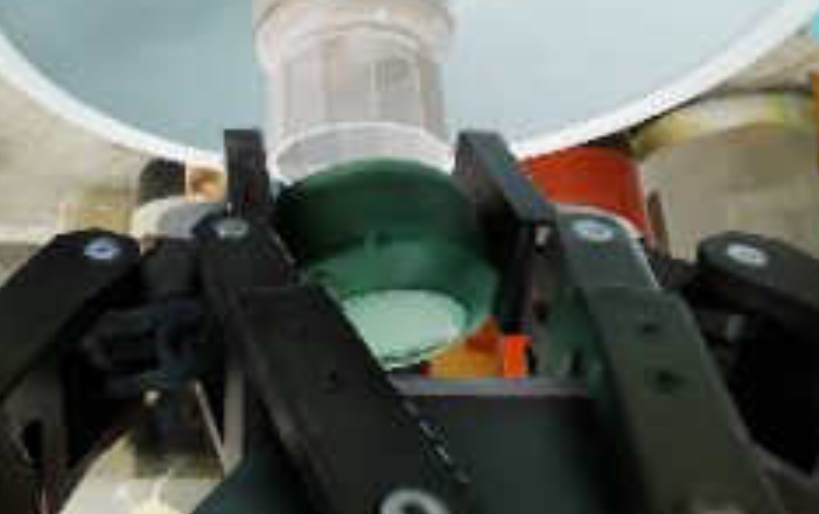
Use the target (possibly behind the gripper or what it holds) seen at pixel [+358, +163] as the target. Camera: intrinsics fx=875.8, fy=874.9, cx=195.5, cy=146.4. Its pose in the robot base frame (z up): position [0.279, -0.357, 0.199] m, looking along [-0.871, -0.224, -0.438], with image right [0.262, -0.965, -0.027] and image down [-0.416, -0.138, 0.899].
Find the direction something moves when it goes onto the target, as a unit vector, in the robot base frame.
[0.00, 0.00, -1.00]
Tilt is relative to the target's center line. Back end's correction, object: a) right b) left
b
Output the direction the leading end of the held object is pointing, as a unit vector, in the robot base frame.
[-0.28, 0.02, -0.96]
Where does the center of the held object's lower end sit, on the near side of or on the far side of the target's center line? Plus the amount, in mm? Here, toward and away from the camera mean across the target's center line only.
near side, 0.2 mm
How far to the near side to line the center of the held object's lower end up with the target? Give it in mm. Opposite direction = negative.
-0.2
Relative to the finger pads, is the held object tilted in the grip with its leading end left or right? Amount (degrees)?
left, 4°
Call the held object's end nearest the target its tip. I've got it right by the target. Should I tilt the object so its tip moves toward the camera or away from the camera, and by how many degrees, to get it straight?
Tip toward the camera, 14°
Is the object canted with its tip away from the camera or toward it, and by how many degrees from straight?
Tip away from the camera, 14°
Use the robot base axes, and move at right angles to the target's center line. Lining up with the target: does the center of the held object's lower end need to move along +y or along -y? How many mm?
-y, 0.2 mm
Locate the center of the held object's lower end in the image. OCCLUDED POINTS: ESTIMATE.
[360, 223]
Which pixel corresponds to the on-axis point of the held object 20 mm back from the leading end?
[382, 318]
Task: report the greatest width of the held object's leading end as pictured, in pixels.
218 px
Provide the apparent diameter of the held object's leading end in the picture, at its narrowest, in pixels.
124 px
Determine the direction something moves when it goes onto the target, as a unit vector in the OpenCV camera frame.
[0.03, -0.90, 0.44]
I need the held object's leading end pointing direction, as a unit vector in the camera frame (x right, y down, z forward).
[-0.06, -0.75, 0.66]
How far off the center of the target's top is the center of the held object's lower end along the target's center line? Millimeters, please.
12.5 mm
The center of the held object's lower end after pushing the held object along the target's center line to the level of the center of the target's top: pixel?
[357, 162]
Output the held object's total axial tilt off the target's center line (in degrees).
16°
